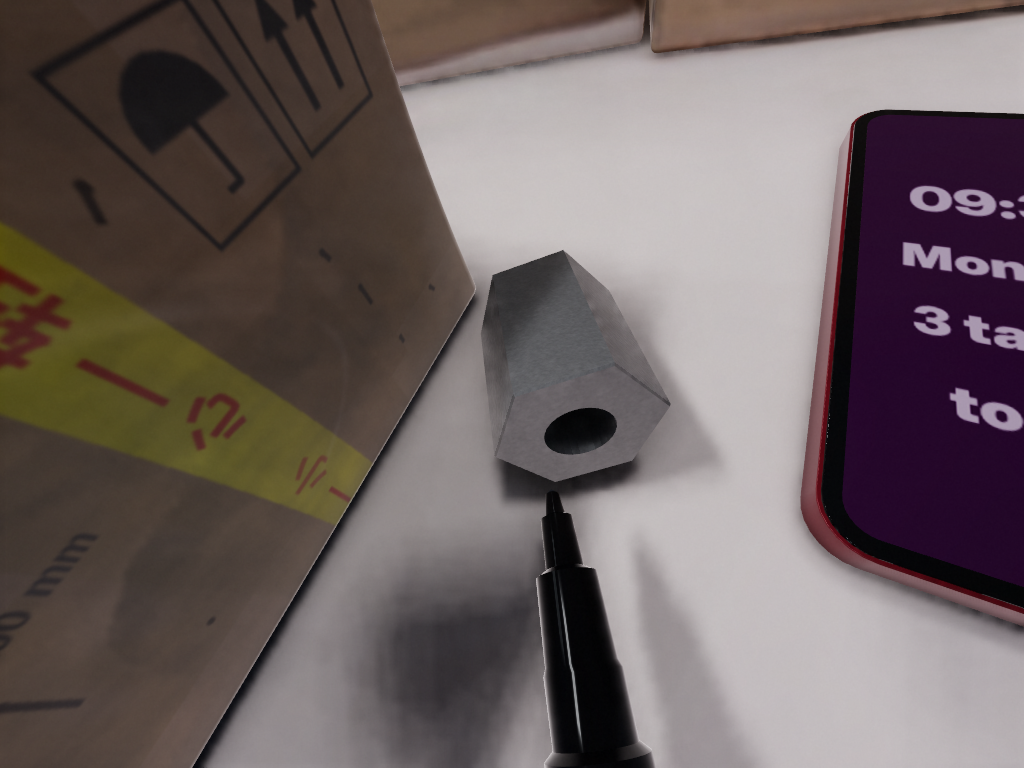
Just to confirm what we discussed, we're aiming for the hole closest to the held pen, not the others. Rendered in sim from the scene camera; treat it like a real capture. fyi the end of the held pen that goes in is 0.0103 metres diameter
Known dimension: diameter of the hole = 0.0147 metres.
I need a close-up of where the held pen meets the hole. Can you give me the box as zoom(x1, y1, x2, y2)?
zoom(260, 298, 730, 768)
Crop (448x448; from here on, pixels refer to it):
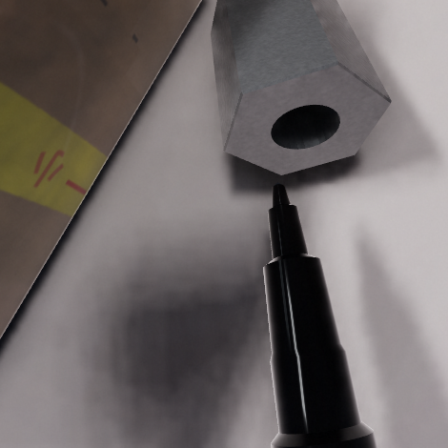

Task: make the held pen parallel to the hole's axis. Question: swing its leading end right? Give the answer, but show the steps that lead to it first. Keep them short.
Leading end at (277, 182)
30 mm back along its center line: (310, 372)
If it were straight, that would be at (318, 369)
The difference has a component of 9.6 px left
At about 6.89 px/mm, that's 9.6 / 6.89 = 1.4 mm
Its tail end leans asin(1.4 / 30) = 3° that way, so its leading end points right
Answer: no

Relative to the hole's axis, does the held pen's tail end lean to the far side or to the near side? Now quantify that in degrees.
7° to the far side

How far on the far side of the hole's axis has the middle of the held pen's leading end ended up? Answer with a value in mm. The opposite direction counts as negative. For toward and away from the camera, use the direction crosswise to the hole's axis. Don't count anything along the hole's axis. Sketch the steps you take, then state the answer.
Leading end at (277, 182), hole at (305, 128)
Gap along the axis ≈ 10.0 mm
Pushed straight in, it lands at (268, 140)
Its miss has a component of 3.2 px to the far side
Scale that way ≈ 2.79 px/mm
Offset = 3.2 / 2.79 = 1.1 mm
Answer: 1.1

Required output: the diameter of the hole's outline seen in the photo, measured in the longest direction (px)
71

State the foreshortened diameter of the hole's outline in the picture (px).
42

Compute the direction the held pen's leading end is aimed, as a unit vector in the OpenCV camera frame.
[-0.11, -0.79, 0.61]
